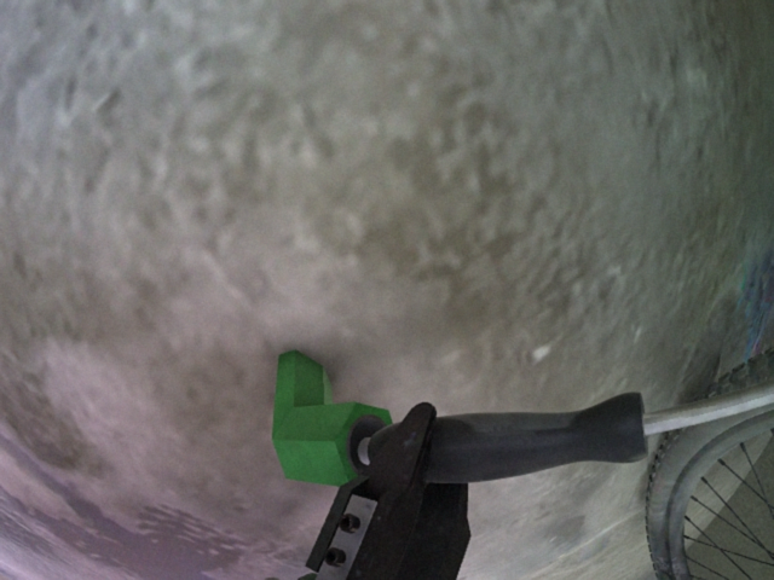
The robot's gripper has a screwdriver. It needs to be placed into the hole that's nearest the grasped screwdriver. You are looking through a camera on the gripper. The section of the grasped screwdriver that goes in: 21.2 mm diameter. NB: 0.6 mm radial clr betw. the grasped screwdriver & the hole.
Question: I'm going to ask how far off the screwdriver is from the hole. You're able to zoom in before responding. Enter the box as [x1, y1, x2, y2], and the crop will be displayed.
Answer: [230, 260, 550, 580]
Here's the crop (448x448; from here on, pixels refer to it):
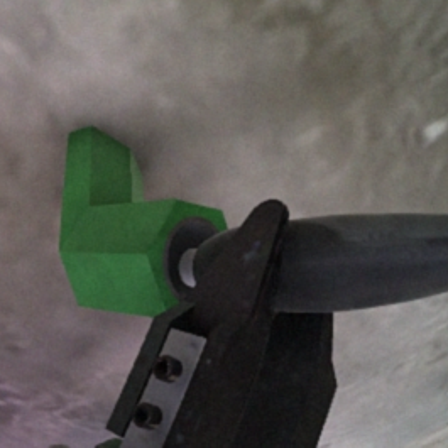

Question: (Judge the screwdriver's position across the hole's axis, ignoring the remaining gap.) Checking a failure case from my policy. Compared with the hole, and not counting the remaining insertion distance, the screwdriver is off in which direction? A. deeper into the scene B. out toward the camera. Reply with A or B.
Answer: B

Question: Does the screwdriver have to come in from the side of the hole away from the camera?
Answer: No

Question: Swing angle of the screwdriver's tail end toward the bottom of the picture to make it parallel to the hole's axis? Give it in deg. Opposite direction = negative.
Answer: 0

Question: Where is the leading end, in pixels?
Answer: (191, 267)

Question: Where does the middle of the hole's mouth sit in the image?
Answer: (197, 261)

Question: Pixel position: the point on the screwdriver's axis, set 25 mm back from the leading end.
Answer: (267, 266)

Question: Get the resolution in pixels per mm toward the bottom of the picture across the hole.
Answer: 3.6

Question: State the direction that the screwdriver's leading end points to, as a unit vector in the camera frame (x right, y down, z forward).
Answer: [-0.75, 0.28, 0.60]

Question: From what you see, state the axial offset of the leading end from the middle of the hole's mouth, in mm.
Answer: 1.2 mm

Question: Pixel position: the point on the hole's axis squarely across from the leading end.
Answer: (200, 261)

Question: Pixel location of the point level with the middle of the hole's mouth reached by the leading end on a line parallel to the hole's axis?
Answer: (188, 267)
